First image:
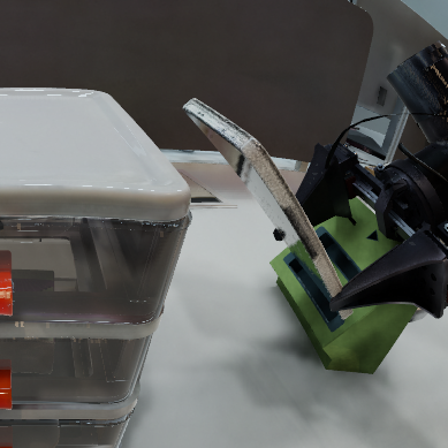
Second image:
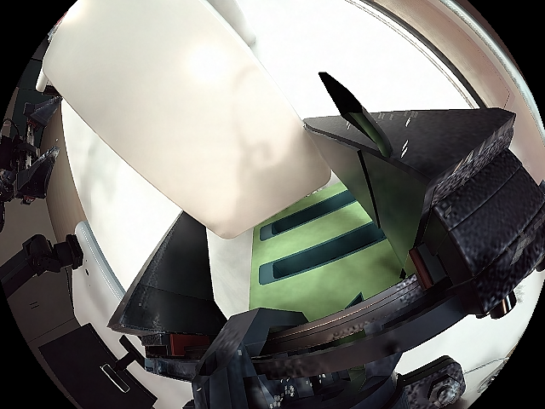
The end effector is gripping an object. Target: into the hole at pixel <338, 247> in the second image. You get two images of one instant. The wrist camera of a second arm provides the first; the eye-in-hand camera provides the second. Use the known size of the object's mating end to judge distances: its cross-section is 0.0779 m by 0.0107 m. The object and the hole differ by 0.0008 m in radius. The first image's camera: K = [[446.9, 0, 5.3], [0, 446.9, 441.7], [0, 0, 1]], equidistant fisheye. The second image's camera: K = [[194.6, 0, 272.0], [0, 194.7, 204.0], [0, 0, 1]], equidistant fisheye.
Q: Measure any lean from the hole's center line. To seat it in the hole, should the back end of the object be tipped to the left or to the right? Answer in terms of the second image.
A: right
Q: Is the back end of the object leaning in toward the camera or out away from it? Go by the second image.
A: toward
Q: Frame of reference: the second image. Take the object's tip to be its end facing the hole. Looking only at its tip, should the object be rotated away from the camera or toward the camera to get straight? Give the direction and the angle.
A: Toward the camera, 5°
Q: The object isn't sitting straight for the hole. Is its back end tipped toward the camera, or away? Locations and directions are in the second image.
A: Toward
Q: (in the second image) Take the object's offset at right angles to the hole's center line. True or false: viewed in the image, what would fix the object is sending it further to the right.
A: True
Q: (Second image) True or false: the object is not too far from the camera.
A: False
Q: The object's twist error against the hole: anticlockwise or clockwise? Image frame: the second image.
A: The twist error is anticlockwise.
